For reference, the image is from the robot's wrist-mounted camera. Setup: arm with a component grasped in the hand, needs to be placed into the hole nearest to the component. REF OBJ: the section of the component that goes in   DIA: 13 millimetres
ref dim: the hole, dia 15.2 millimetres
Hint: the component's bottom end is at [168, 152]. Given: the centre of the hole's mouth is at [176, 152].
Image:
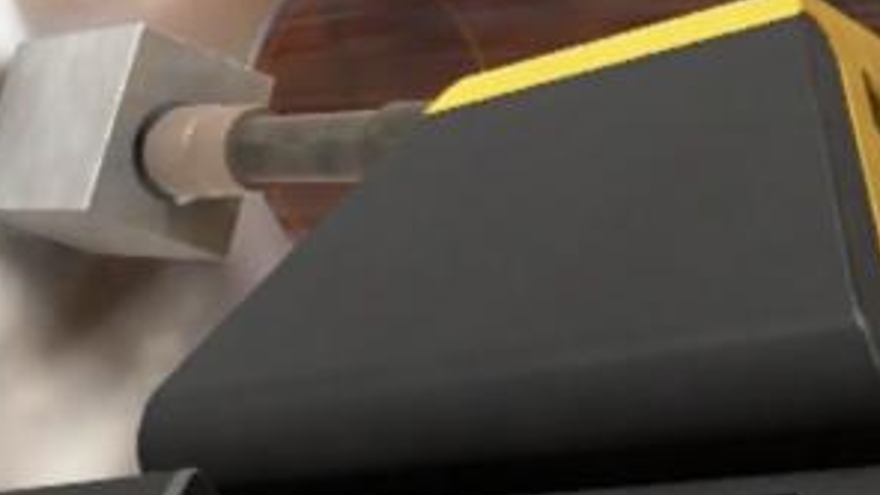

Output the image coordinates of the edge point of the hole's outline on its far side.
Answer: [220, 150]

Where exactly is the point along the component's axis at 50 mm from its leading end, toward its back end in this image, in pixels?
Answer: [360, 146]

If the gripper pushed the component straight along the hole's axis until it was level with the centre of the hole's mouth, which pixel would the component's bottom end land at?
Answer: [165, 152]

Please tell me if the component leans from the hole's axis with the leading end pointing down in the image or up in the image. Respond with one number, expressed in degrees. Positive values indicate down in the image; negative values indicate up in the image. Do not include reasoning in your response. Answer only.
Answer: -0.3

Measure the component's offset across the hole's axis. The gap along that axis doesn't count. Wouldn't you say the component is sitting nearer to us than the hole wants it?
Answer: Yes

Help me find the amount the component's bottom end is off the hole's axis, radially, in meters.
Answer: 0.002 m
